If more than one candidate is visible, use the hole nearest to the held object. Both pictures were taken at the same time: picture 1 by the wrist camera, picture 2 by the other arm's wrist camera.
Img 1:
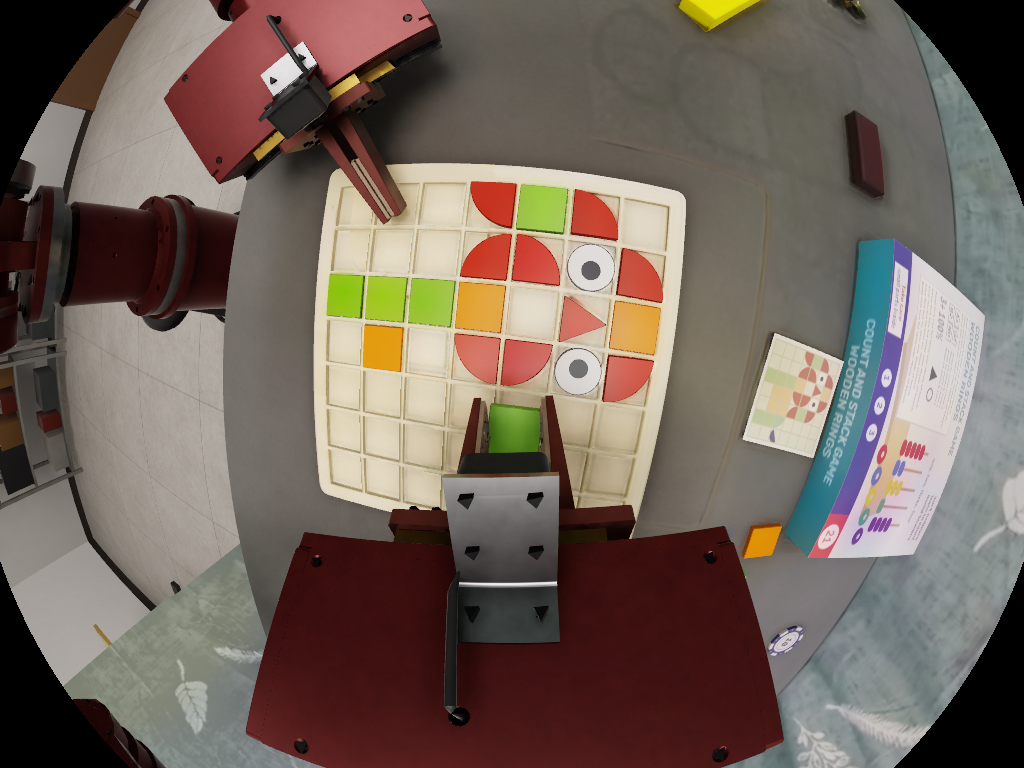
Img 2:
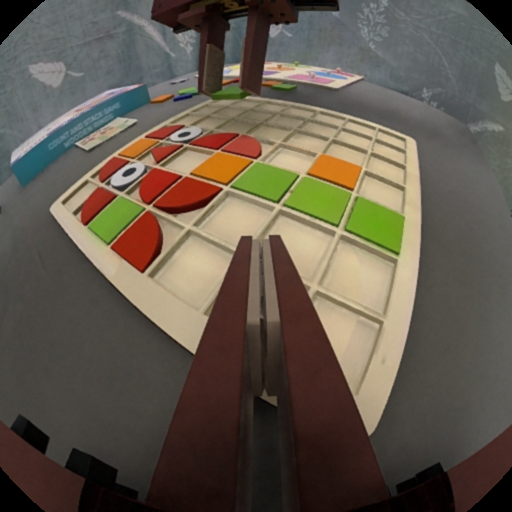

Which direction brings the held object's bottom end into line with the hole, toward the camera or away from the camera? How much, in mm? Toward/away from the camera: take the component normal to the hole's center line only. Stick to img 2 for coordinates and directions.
0.0 mm
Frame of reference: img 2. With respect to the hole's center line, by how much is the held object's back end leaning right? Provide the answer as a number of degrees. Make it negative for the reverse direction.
-4.1
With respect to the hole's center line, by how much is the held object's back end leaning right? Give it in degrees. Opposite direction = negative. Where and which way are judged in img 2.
-4.1
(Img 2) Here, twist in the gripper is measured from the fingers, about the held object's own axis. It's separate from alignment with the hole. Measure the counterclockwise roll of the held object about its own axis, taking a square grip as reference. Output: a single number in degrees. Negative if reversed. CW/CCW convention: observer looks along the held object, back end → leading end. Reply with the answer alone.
-8.7
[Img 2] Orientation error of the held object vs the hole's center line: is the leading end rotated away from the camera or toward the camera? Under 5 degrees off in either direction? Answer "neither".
neither
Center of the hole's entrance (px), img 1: [519, 417]
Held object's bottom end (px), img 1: [514, 430]
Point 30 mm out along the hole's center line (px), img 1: [513, 433]
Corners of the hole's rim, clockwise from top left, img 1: [499, 390], [545, 397], [539, 442], [494, 435]
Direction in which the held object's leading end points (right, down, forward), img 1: [0.04, -0.19, 0.98]
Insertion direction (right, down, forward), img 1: [0.12, -0.19, 0.98]
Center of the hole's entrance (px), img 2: [238, 124]
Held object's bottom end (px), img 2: [236, 95]
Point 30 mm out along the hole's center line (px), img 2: [235, 89]
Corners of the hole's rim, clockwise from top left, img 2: [214, 128], [235, 117], [262, 121], [243, 133]
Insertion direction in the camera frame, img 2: [0.04, 0.58, 0.81]
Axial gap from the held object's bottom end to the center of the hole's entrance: 25.1 mm
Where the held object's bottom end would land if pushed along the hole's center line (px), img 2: [238, 124]
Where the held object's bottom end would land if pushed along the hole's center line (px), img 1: [519, 417]
